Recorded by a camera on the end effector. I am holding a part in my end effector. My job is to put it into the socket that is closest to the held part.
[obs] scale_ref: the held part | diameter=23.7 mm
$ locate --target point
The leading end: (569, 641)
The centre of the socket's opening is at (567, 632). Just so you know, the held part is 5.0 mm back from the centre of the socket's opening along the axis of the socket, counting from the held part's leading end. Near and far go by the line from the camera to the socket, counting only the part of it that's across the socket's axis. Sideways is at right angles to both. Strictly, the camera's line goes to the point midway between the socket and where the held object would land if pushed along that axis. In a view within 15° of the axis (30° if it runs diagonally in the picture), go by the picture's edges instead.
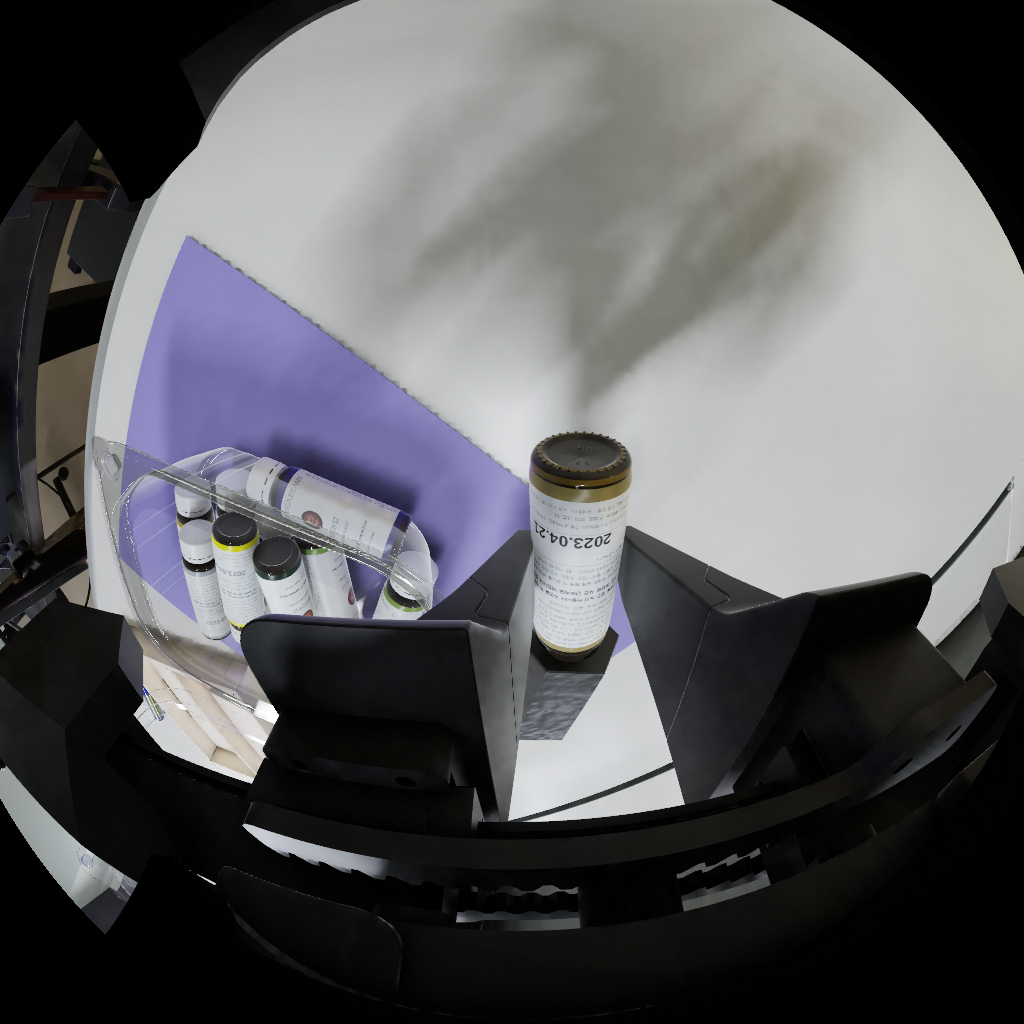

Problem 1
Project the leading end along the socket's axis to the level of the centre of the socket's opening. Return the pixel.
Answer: (565, 651)

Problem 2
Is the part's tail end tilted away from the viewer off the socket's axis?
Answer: No

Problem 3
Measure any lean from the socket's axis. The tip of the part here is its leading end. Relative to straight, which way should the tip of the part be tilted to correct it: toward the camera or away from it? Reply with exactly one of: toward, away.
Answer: toward

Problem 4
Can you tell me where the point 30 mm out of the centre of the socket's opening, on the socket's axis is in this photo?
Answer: (595, 568)

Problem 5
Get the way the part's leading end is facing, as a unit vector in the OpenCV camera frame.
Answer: [0.05, 0.81, 0.58]

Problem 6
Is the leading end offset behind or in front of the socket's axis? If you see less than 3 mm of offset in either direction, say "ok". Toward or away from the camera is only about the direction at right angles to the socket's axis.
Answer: In front

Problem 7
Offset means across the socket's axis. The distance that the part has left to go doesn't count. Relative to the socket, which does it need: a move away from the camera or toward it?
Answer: away
